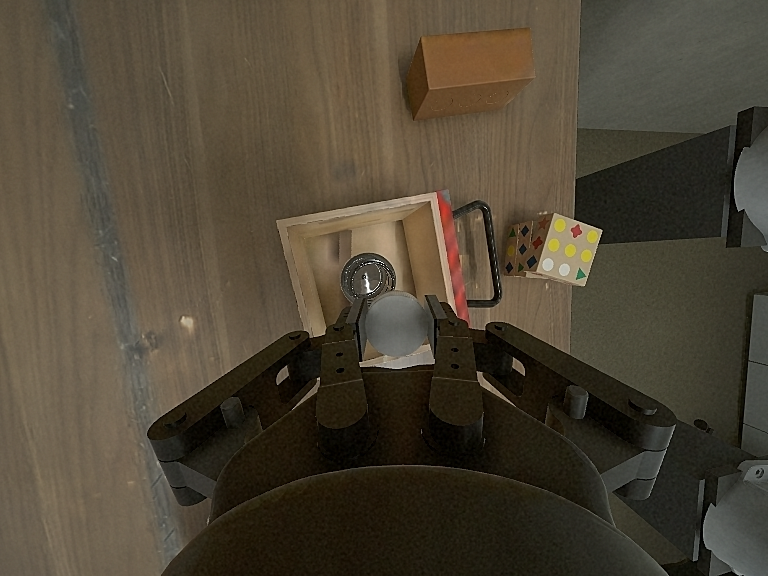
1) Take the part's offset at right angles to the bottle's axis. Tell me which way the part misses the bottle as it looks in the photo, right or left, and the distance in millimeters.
Right, 11.5 millimeters
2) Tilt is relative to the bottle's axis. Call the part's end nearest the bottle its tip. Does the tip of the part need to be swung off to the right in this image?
No.
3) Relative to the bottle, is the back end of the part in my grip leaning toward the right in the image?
No
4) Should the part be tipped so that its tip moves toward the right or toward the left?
Its tip should move toward the left.
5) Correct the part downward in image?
No
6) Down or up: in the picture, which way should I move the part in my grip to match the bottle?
up
